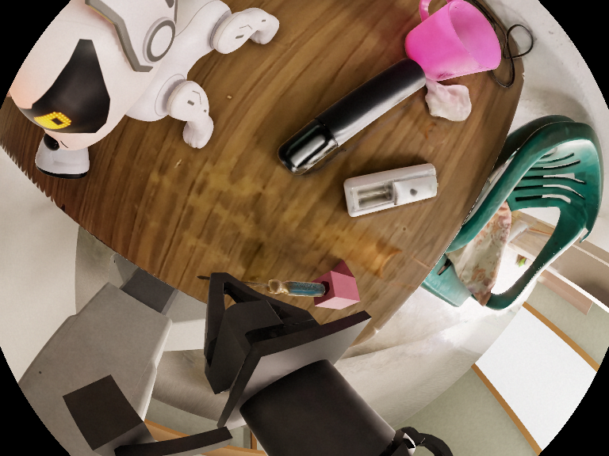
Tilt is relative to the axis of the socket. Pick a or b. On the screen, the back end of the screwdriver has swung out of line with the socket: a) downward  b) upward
a
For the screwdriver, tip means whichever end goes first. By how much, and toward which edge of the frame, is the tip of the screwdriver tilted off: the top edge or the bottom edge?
7° toward the top edge
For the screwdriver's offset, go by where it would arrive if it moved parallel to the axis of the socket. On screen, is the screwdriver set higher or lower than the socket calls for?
lower
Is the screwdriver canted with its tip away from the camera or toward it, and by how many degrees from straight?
Tip toward the camera, 7°
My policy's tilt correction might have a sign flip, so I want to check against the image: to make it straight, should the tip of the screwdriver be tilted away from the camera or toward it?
The tip should be tilted away from the camera.
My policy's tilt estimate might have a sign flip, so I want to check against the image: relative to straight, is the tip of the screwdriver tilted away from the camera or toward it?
The tip is tilted toward the camera.
